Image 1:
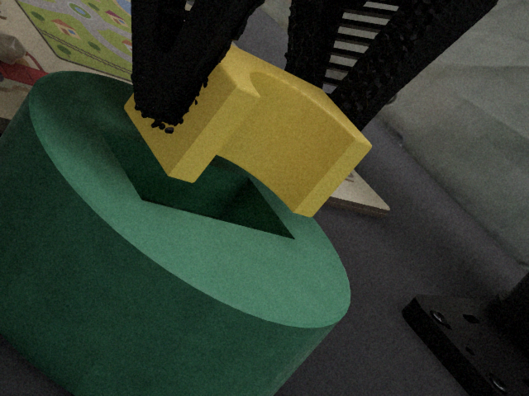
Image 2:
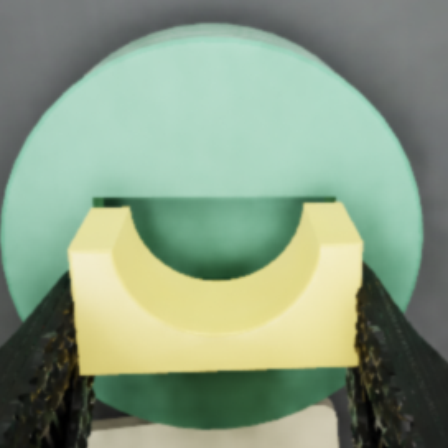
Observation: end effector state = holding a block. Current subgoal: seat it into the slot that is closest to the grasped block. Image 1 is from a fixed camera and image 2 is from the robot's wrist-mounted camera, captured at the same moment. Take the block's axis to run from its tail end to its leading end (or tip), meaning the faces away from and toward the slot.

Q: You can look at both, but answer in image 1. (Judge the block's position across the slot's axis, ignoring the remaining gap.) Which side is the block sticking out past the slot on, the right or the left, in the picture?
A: right

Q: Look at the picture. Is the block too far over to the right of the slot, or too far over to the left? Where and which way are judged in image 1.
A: right

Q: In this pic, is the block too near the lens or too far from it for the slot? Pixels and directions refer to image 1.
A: Too near

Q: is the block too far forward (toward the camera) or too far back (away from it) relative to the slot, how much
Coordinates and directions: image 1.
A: too far forward, 1.8 mm
